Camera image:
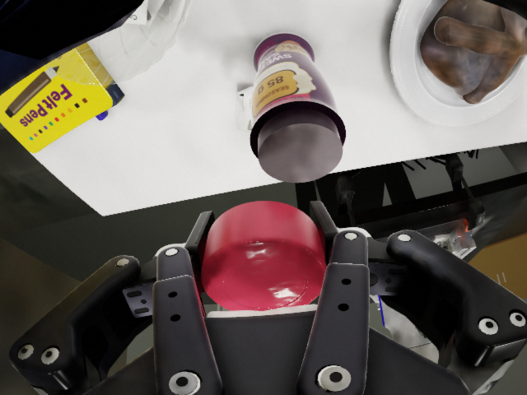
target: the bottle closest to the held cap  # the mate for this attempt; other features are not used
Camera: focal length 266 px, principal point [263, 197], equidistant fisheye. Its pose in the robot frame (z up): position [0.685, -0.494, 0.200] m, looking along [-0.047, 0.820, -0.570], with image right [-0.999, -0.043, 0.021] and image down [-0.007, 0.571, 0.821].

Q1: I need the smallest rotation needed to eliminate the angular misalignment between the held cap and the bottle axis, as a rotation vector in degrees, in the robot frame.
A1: [-22, -1, 0]

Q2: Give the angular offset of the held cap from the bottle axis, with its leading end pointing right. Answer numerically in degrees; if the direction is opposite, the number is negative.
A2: -2

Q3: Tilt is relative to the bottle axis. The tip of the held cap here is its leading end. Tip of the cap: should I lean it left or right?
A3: Right.

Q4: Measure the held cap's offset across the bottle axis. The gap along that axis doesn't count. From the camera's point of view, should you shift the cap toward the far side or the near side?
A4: The near side

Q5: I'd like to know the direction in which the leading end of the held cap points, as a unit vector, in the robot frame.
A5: [-0.01, 0.37, -0.93]

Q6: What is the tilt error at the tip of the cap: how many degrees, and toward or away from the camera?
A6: 21° away from the camera

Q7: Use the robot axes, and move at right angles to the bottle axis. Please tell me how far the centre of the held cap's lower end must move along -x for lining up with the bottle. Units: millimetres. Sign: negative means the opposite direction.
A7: 19

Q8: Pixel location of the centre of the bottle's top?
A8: [301, 156]

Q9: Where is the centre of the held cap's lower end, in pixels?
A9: [263, 246]

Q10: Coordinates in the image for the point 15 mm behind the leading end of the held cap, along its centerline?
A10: [264, 272]

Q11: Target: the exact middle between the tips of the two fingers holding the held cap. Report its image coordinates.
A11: [263, 223]

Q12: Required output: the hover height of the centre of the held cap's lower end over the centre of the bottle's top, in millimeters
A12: 41 mm

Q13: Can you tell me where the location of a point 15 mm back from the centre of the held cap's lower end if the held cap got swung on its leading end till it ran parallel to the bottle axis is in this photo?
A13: [264, 279]

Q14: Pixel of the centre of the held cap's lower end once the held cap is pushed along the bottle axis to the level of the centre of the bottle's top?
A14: [261, 174]
